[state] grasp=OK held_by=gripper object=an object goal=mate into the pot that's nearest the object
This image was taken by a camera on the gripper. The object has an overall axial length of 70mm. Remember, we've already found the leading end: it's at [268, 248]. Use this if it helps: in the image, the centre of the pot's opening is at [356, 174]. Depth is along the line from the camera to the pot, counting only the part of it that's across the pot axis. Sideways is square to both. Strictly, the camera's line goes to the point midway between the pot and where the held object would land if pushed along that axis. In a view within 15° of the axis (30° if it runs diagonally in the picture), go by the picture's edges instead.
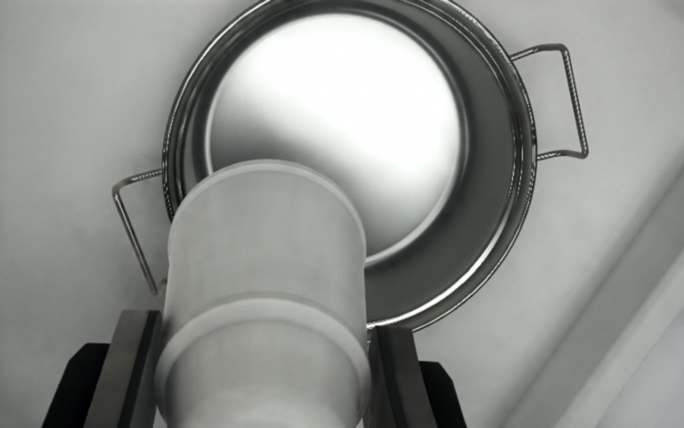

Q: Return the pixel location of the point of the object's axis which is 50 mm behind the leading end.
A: [264, 389]

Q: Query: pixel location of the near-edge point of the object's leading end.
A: [227, 165]

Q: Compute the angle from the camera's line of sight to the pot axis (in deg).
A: 17°

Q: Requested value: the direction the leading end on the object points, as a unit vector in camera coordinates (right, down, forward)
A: [-0.07, -0.46, 0.89]

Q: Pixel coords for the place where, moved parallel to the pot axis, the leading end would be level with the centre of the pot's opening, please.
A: [263, 221]

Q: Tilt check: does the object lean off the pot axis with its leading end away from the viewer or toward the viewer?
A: toward

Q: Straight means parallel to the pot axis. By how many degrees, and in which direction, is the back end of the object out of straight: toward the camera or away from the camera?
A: 8°, away from the camera

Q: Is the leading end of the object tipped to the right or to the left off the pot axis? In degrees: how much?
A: right, 8°
